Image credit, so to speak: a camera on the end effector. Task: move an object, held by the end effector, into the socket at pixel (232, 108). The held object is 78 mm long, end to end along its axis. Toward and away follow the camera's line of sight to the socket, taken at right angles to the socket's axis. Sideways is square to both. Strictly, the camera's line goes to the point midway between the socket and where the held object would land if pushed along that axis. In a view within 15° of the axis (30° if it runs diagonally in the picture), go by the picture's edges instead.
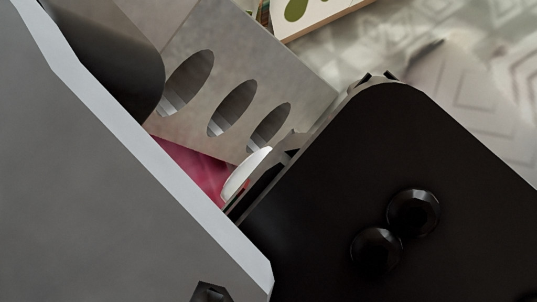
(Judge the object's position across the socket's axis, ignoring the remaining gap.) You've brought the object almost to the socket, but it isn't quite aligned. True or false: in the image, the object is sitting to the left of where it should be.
True
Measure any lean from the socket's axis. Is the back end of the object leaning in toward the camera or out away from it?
away
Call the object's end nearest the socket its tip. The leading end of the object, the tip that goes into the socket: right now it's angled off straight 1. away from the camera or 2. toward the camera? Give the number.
2
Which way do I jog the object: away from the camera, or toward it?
toward
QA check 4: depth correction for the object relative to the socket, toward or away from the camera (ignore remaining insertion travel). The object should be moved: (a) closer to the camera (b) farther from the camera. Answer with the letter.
a
